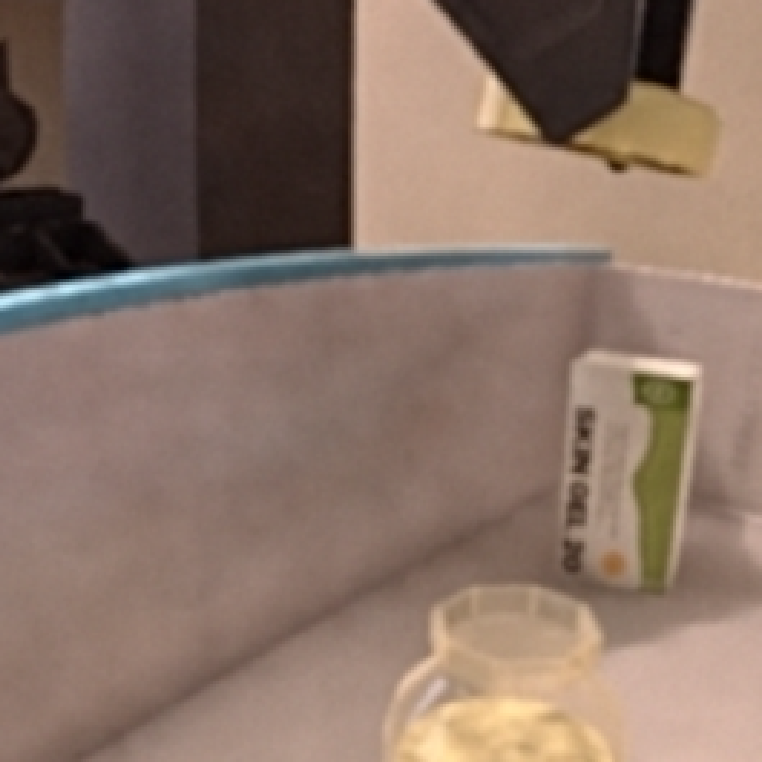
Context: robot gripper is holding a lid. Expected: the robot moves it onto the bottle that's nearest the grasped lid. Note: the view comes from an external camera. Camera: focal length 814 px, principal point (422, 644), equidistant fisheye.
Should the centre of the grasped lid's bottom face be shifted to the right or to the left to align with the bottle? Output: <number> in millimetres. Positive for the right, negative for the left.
-7.6

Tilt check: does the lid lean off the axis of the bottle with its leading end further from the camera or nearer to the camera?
further

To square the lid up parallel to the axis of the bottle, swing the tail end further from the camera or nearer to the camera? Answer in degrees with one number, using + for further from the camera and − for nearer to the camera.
2

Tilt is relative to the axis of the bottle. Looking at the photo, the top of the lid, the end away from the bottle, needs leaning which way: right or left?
left

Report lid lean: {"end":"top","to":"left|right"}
{"end":"top","to":"right"}
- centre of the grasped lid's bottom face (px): (593, 151)
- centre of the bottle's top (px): (516, 622)
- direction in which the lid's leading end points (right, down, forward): [-0.14, 0.83, 0.54]
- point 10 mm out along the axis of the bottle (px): (520, 571)
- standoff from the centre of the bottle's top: 80.8 mm
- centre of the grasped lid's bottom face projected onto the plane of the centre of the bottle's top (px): (558, 623)
